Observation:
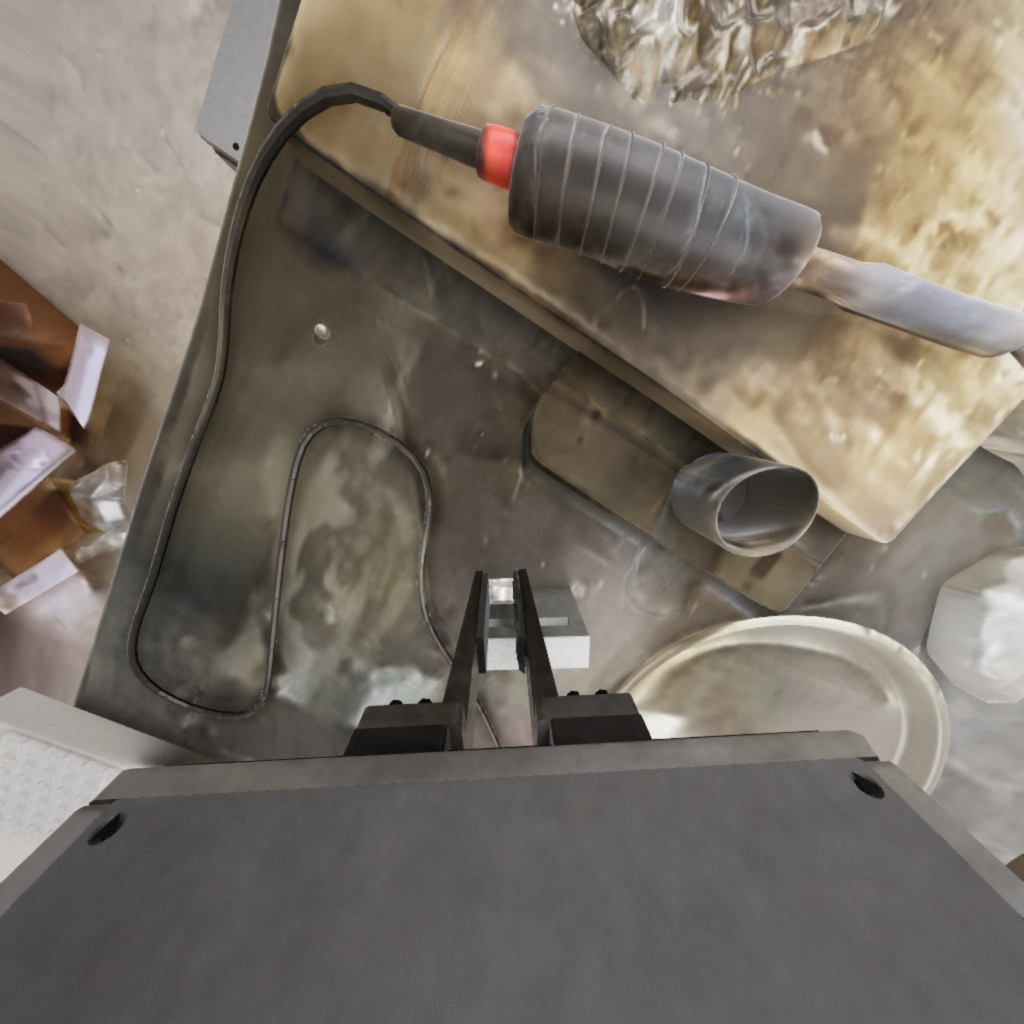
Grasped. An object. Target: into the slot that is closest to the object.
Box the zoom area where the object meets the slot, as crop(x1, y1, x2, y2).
crop(450, 560, 550, 660)
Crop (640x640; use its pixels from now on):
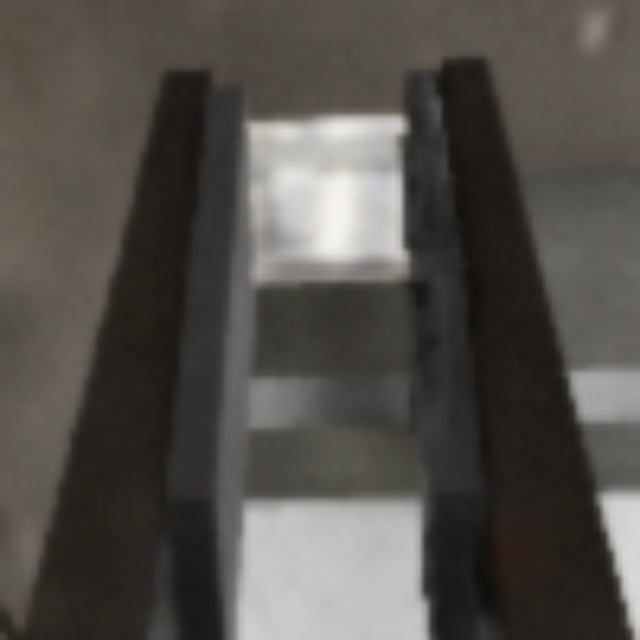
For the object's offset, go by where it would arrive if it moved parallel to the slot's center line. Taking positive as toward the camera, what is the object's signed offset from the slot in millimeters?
+3 mm
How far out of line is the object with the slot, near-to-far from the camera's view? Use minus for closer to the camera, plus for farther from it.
-3 mm
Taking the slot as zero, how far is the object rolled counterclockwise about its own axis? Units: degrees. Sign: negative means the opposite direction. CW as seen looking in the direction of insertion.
+1.5
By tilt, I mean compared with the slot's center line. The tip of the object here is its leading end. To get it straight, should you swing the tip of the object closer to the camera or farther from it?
farther
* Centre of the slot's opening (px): (316, 401)
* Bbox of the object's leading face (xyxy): [237, 267, 428, 286]
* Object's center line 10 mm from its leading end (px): (329, 155)
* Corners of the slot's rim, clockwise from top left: (213, 379), (422, 374), (424, 424), (206, 430)
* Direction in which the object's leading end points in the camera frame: [0.04, 0.99, -0.11]
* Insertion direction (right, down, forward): [0.02, 0.97, 0.24]
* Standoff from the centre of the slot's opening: 14 mm
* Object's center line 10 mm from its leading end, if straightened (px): (329, 168)
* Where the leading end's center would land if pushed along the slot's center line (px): (338, 423)
